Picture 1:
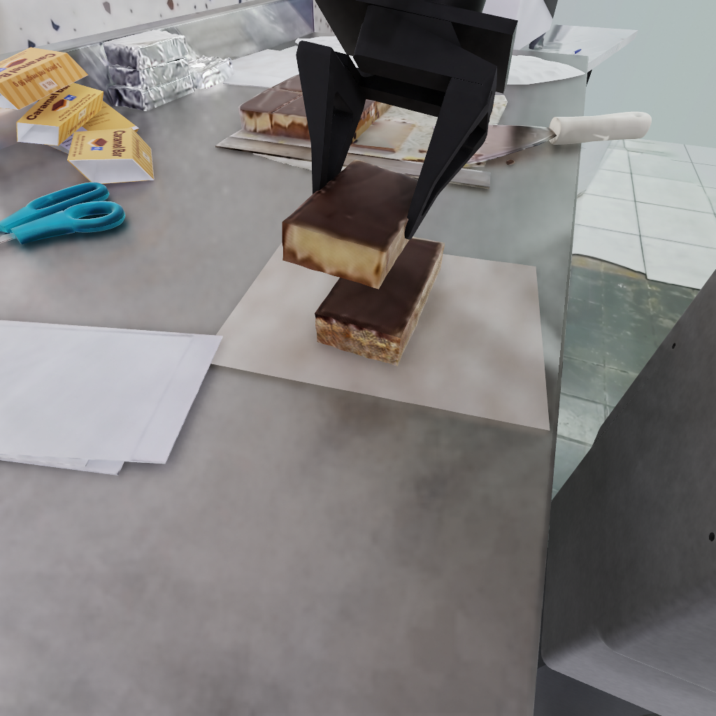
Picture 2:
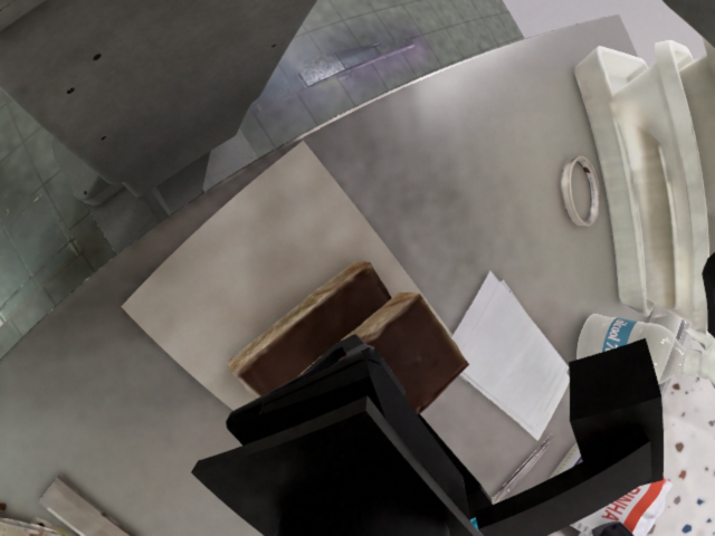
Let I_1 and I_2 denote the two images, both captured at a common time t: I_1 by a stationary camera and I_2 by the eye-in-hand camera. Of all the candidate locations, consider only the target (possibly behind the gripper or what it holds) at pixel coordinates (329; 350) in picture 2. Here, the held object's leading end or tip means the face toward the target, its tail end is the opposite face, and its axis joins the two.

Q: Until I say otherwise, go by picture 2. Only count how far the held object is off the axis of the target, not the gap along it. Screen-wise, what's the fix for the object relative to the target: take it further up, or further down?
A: Take it further up on the screen.
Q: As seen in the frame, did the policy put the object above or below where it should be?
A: Below
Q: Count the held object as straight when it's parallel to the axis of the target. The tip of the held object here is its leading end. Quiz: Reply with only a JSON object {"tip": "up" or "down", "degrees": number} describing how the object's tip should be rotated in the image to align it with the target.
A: {"tip": "up", "degrees": 4.3}
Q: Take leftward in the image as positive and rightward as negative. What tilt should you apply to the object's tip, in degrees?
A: 4.6°
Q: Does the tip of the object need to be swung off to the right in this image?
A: No.
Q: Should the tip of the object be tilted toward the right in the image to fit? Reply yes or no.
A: no
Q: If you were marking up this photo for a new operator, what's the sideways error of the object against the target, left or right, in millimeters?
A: Right, 12.6 mm
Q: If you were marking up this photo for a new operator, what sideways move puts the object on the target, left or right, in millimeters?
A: Left, 12.6 mm
